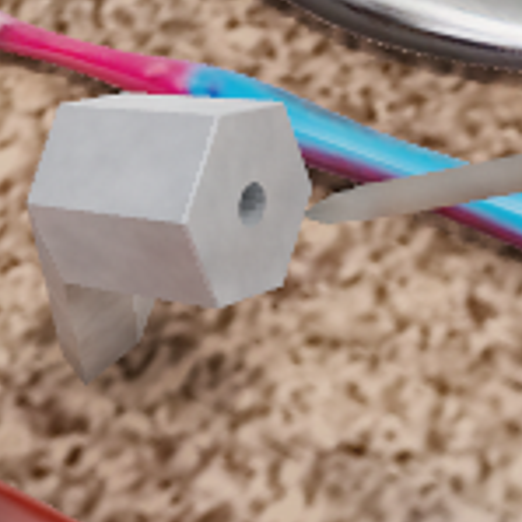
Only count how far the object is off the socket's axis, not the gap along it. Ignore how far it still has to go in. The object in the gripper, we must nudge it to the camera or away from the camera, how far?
To the camera, 7.3 mm.
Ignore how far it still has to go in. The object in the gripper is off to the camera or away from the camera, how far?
Away from the camera, 7.3 mm.
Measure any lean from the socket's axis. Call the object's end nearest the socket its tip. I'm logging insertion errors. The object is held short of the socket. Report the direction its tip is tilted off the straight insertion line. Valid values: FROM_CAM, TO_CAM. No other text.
FROM_CAM
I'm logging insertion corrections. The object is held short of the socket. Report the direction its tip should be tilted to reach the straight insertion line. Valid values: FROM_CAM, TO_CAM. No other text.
TO_CAM
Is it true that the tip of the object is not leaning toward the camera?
Yes
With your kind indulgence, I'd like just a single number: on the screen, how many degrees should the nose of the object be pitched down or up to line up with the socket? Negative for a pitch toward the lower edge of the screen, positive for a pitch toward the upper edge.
+13.9°
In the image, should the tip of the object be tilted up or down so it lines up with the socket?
up
